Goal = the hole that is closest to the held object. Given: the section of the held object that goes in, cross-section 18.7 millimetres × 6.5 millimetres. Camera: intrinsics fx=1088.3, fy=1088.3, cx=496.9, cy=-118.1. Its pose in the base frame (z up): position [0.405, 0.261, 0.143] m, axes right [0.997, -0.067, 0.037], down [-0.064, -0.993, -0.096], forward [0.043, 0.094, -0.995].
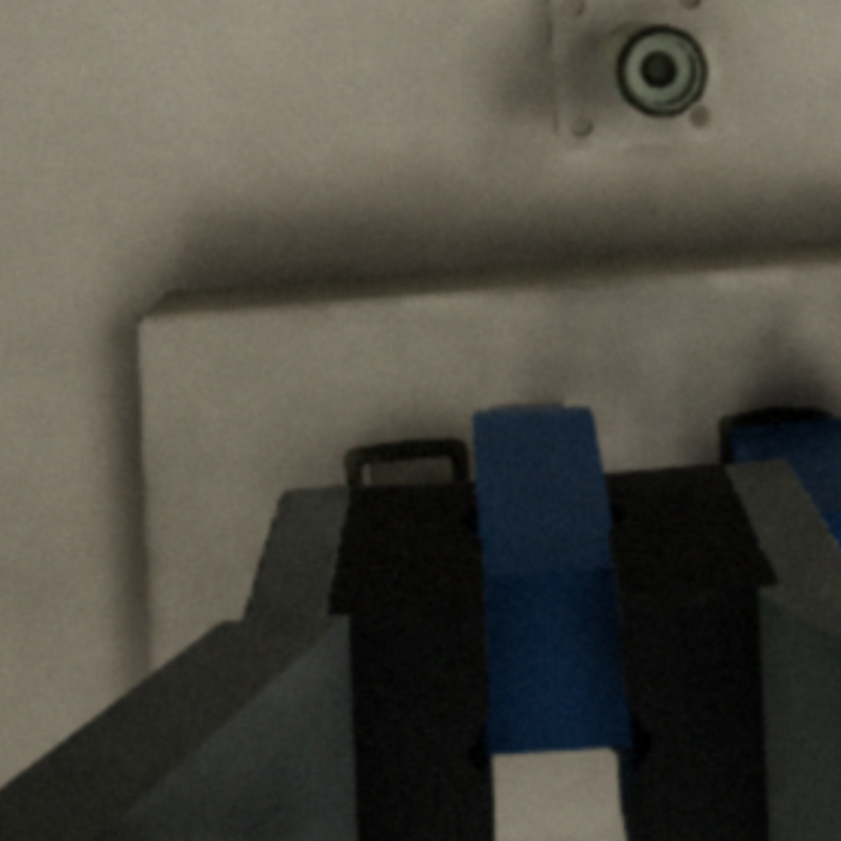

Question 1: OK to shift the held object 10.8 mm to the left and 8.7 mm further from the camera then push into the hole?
No. Tilt the held object's tail end 9 degrees further from the camera, pivoting on its leading end. Then make that move, and guide it straight in.
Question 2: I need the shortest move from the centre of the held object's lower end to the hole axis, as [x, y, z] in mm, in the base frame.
[-11.1, -8.3, 0.0]
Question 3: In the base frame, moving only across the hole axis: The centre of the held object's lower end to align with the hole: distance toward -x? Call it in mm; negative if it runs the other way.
11.1
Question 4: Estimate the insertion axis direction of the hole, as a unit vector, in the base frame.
[0.00, 0.00, -1.00]
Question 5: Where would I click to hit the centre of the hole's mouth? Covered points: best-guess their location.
[412, 574]
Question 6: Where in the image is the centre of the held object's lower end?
[532, 521]
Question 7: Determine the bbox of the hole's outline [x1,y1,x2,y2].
[360, 455, 466, 695]
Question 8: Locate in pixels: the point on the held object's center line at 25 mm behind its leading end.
[553, 648]
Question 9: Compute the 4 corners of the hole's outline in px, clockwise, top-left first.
[360, 463], [452, 455], [466, 686], [372, 695]
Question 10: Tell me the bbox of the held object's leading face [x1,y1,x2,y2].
[489, 401, 576, 648]
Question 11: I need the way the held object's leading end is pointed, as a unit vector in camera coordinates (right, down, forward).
[-0.02, 0.25, 0.97]
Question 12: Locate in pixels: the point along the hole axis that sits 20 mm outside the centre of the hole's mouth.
[402, 716]
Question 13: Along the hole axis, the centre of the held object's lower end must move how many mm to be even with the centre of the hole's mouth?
9.8 mm
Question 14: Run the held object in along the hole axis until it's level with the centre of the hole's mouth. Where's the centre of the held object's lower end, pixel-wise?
[525, 471]
